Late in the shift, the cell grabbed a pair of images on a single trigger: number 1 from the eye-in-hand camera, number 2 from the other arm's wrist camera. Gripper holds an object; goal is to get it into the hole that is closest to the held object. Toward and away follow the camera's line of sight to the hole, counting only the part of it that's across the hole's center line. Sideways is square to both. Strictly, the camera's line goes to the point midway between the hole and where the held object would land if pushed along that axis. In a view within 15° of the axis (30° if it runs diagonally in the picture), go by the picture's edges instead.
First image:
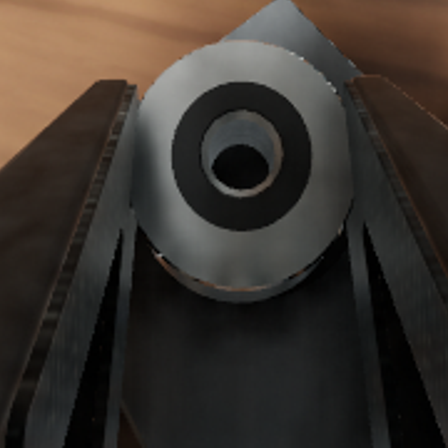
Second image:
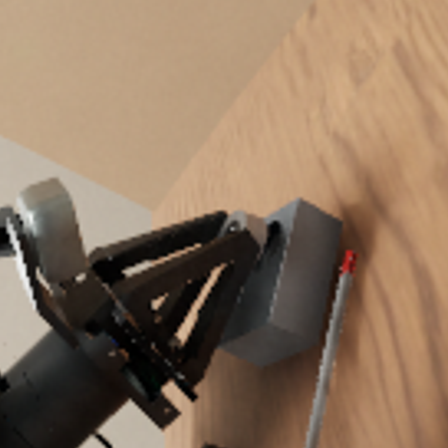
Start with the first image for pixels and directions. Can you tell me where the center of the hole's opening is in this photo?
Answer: (260, 177)
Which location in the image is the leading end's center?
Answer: (240, 177)
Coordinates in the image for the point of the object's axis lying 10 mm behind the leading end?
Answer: (241, 159)
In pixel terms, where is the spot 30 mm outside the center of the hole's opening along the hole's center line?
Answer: (245, 93)
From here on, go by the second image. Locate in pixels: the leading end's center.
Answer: (252, 243)
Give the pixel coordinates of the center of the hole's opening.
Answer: (265, 246)
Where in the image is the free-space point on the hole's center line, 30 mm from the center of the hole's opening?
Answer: (219, 223)
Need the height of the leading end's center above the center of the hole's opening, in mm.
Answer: 6.5 mm
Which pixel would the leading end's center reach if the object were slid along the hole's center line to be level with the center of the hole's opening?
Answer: (261, 248)
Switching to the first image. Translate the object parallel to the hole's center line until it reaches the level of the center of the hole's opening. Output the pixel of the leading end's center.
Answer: (243, 192)
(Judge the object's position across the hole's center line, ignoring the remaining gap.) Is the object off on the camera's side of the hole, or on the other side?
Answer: the camera's side
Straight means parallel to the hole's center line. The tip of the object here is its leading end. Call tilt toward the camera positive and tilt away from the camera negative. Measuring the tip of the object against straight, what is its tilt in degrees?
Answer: -6°
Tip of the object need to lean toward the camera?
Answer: Yes
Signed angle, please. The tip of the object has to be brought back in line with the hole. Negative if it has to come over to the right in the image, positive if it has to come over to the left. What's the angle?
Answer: -4°
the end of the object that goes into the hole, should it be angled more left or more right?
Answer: right
